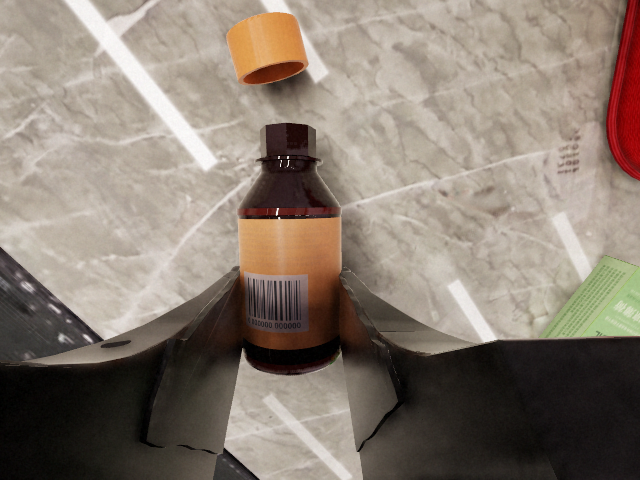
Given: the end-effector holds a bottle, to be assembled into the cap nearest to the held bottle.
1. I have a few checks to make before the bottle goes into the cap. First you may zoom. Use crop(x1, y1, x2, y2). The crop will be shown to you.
crop(160, 0, 450, 290)
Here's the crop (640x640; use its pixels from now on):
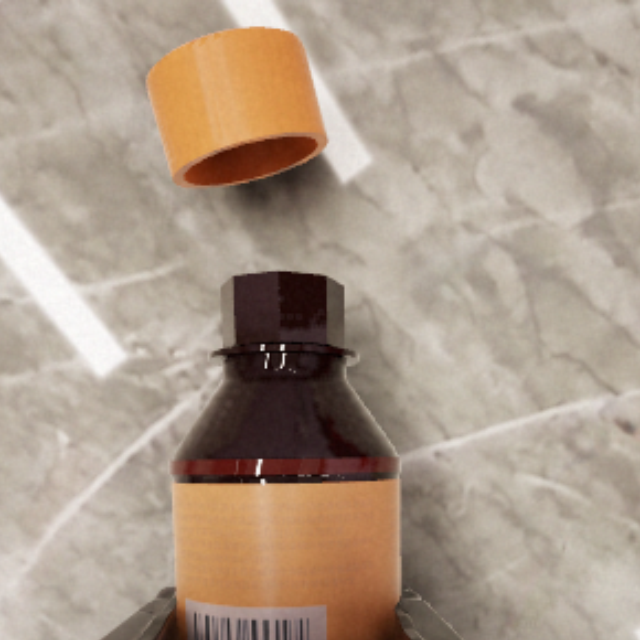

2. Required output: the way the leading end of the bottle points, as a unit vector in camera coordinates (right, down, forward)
[-0.01, -0.99, -0.11]

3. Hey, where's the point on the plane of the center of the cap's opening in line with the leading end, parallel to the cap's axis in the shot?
x=250, y=164

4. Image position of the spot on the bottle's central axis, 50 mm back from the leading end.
x=288, y=549

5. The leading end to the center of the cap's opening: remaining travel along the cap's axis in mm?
20.9 mm

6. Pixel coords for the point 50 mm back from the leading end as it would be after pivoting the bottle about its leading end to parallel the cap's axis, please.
x=348, y=532

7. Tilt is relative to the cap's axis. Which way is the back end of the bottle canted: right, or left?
It's canted left.

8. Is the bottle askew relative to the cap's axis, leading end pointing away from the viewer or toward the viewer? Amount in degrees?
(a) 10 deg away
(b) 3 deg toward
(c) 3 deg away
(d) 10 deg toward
a

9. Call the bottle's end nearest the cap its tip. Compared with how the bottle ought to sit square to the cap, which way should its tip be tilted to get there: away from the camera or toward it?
Toward it

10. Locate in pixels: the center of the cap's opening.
x=251, y=162

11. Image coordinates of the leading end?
x=282, y=285
